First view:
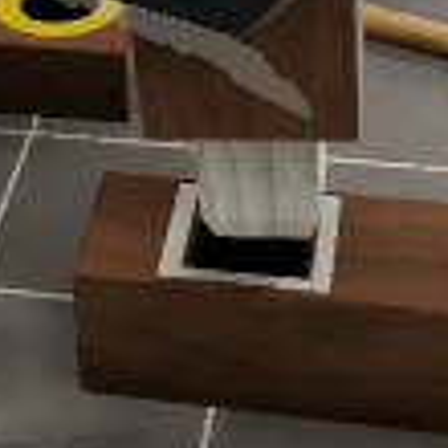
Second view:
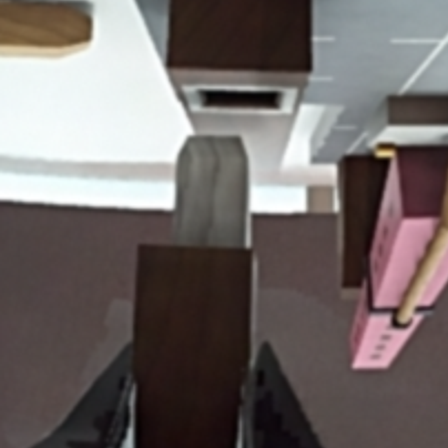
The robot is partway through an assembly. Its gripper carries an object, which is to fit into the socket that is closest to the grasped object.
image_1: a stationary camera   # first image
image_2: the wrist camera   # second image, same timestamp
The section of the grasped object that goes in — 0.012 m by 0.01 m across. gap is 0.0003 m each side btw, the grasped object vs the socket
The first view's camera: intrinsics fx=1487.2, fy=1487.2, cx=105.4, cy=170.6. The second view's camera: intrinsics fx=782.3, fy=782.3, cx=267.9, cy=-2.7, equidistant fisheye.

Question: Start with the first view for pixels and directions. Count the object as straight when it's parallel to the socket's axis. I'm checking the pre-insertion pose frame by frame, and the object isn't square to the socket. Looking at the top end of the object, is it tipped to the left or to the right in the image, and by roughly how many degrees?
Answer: To the left, about 4.4°

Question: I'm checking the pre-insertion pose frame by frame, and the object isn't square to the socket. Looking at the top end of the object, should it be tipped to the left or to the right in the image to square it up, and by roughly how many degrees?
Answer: To the right, about 4.4°

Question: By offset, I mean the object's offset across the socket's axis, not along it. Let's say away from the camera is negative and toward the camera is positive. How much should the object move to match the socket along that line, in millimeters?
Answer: -3.5 mm

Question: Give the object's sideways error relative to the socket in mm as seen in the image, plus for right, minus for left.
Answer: +1.5 mm

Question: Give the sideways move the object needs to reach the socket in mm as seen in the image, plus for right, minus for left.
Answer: -1.5 mm
